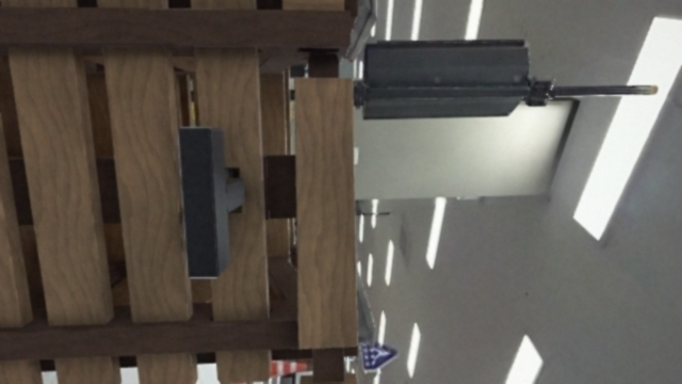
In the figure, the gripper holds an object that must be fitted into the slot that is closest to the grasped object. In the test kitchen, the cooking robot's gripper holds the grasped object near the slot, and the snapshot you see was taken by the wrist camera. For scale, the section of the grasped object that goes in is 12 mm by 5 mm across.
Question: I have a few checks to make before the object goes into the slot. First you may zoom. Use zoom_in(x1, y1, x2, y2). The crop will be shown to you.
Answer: zoom_in(250, 20, 390, 160)
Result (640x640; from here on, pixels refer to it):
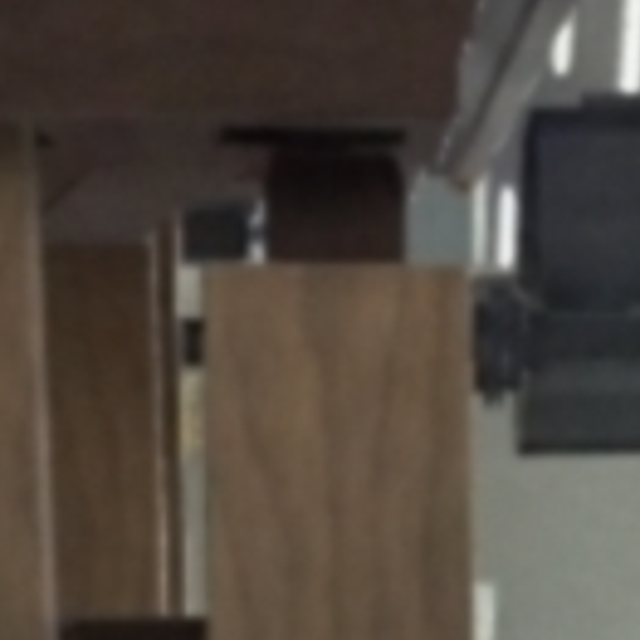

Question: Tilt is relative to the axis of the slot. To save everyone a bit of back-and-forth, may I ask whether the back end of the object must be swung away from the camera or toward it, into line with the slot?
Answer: Away

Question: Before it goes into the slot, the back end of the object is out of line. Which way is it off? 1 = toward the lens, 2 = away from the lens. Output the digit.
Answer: 1

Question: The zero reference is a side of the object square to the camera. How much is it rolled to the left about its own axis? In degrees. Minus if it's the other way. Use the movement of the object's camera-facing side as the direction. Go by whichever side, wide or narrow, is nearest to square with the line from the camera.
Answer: -1

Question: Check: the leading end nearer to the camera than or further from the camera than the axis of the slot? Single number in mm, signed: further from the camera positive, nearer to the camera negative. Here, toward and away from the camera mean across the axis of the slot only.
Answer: 5

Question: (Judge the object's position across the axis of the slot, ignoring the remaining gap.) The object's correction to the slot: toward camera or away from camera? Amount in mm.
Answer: Toward camera, 5 mm.

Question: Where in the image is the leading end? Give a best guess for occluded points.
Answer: (333, 160)

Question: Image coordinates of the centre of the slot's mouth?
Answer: (308, 137)

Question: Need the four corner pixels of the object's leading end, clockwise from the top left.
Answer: (265, 149), (401, 150), (398, 170), (266, 169)

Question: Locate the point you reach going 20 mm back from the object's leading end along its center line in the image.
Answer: (337, 394)

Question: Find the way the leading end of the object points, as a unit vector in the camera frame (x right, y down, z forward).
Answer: [-0.02, -1.00, 0.02]

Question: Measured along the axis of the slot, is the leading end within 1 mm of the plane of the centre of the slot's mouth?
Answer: Yes

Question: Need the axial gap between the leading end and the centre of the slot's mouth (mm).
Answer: 1

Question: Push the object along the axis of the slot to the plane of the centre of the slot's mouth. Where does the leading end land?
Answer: (333, 151)
